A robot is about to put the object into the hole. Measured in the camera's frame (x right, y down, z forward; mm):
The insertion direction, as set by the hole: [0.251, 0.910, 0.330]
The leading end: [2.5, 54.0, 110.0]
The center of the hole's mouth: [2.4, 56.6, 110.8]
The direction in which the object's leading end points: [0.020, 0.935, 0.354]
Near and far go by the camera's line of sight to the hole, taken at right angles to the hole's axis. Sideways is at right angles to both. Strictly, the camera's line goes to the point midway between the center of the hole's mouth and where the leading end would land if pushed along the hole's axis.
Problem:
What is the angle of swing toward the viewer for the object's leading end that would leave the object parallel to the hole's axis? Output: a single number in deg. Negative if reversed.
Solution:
4

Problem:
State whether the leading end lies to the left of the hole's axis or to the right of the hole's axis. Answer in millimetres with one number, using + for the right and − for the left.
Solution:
0.8

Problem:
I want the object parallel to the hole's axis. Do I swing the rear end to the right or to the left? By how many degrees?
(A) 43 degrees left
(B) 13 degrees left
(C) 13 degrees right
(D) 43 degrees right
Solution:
B
